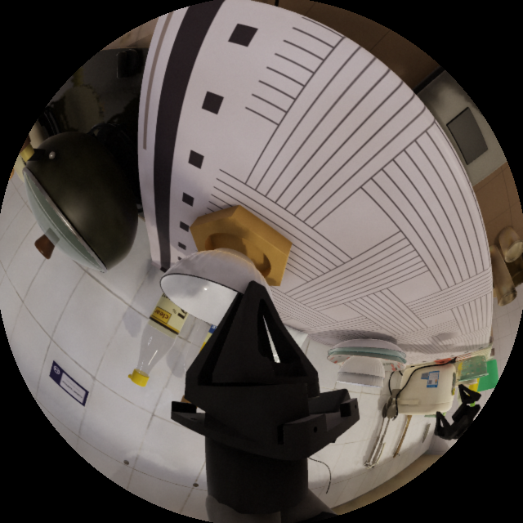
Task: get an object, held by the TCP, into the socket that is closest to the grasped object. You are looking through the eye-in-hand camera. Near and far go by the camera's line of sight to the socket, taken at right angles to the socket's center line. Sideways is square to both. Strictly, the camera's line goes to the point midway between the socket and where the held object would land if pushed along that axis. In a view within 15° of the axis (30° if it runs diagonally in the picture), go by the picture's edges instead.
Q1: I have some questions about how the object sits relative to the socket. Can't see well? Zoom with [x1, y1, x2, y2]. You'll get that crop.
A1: [150, 160, 300, 310]
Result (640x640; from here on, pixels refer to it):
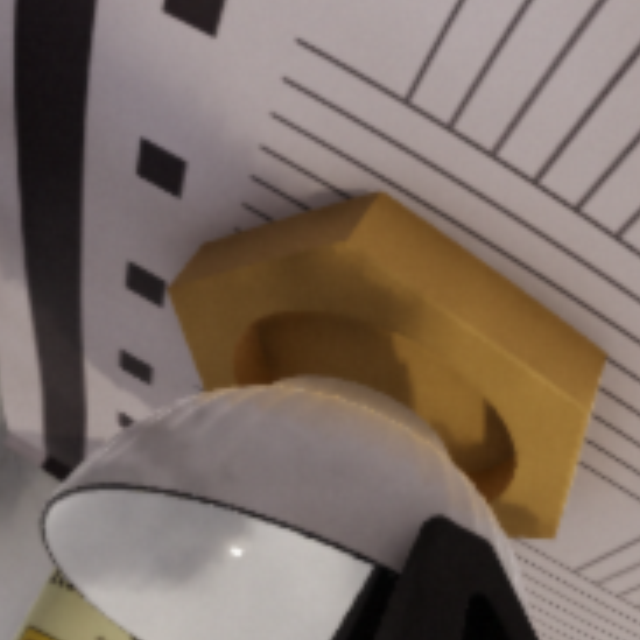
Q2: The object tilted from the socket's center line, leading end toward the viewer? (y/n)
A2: no
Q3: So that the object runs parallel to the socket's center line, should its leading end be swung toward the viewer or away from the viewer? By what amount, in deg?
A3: toward, 5°
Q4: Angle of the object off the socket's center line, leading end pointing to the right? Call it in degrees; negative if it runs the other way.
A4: -4
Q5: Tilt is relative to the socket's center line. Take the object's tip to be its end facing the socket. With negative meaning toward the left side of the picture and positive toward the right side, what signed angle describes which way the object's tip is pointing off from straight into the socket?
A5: -4°
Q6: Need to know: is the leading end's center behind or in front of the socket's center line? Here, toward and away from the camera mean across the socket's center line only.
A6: in front
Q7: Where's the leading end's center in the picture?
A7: [349, 449]
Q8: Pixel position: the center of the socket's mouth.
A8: [368, 422]
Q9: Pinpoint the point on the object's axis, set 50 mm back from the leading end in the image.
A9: [281, 622]
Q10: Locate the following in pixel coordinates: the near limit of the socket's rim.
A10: [411, 340]
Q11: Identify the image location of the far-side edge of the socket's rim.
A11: [337, 481]
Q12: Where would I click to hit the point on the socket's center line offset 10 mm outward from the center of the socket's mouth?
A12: [353, 452]
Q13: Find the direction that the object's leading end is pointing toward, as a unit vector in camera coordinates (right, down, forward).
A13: [0.22, -0.76, 0.60]
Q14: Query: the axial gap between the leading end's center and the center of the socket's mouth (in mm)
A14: 12.5 mm
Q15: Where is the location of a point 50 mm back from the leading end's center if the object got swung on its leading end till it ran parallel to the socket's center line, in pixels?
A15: [263, 620]
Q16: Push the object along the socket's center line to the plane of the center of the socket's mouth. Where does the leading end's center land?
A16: [368, 411]
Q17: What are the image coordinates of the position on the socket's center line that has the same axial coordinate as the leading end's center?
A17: [349, 459]
